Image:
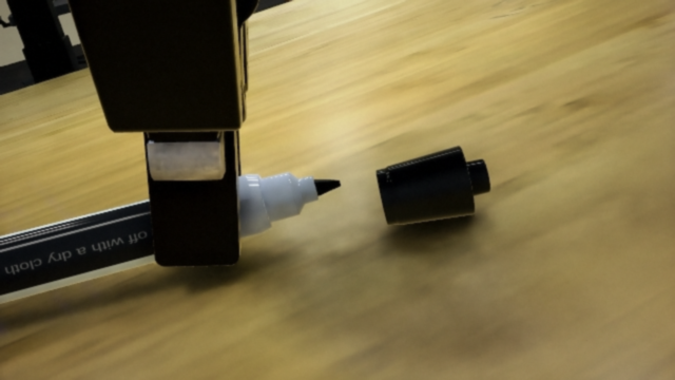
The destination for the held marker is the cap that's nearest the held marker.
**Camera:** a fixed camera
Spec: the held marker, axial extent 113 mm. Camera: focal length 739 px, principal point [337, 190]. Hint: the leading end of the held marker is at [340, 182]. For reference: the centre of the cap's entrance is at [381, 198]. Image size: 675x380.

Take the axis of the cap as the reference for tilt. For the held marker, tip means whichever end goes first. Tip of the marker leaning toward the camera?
No
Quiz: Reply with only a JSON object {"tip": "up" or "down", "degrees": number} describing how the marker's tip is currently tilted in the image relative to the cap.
{"tip": "up", "degrees": 2}
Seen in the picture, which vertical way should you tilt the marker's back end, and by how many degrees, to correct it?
Up, 2°
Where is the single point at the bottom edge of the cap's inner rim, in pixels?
[386, 222]
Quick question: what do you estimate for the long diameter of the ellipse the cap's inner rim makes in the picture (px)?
49 px
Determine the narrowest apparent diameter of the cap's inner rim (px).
1 px
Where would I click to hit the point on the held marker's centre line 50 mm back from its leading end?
[160, 228]
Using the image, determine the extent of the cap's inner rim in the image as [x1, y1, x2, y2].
[376, 174, 386, 222]
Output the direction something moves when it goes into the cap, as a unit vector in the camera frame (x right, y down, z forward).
[0.97, -0.21, -0.08]
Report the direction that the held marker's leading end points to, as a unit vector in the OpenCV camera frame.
[0.97, -0.25, -0.01]
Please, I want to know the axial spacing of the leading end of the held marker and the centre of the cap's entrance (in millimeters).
10 mm
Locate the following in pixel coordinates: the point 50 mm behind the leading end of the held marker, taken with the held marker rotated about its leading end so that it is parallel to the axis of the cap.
[162, 220]
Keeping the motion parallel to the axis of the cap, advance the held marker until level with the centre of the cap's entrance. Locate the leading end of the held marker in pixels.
[376, 174]
